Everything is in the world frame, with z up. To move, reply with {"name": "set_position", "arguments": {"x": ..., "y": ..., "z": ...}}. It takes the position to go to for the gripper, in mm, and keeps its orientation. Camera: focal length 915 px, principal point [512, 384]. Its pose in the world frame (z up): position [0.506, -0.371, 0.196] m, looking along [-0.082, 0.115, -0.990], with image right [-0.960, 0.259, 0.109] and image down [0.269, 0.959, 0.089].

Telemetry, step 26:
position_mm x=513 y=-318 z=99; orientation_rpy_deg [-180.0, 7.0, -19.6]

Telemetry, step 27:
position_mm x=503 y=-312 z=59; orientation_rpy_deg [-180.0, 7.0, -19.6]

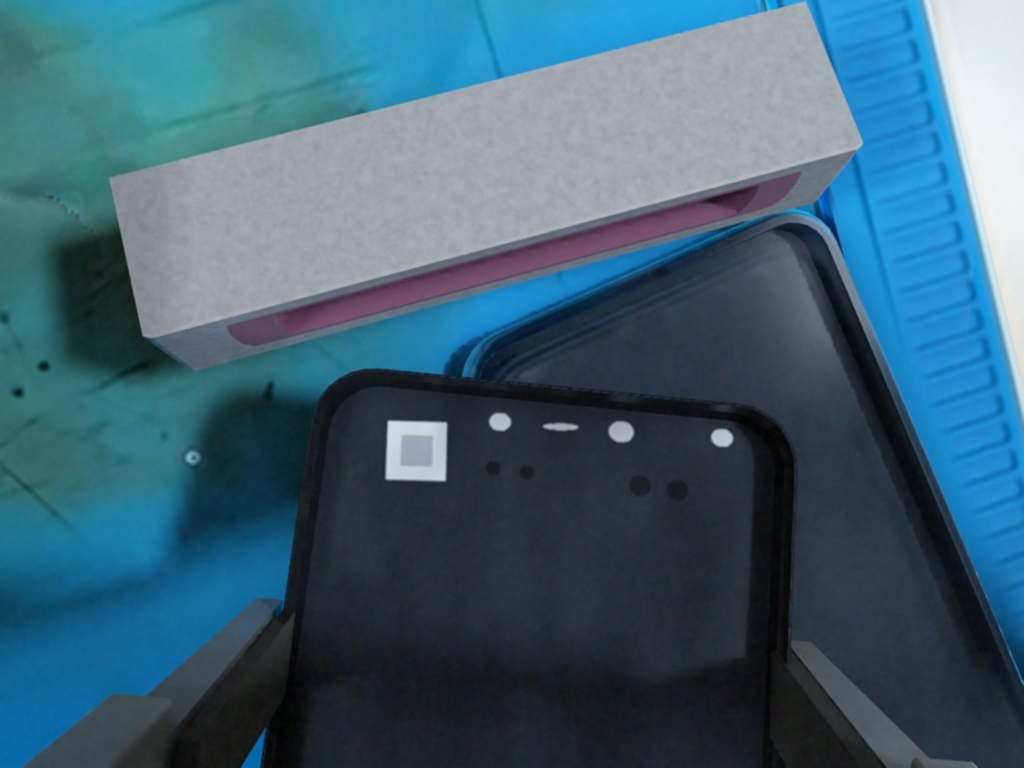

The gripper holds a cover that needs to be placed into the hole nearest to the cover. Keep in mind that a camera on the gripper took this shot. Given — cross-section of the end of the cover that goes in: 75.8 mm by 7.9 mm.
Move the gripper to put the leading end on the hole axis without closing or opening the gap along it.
{"name": "set_position", "arguments": {"x": 503, "y": -313, "z": 63}}
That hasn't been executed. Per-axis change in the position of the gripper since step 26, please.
x=-10 y=6 z=-40
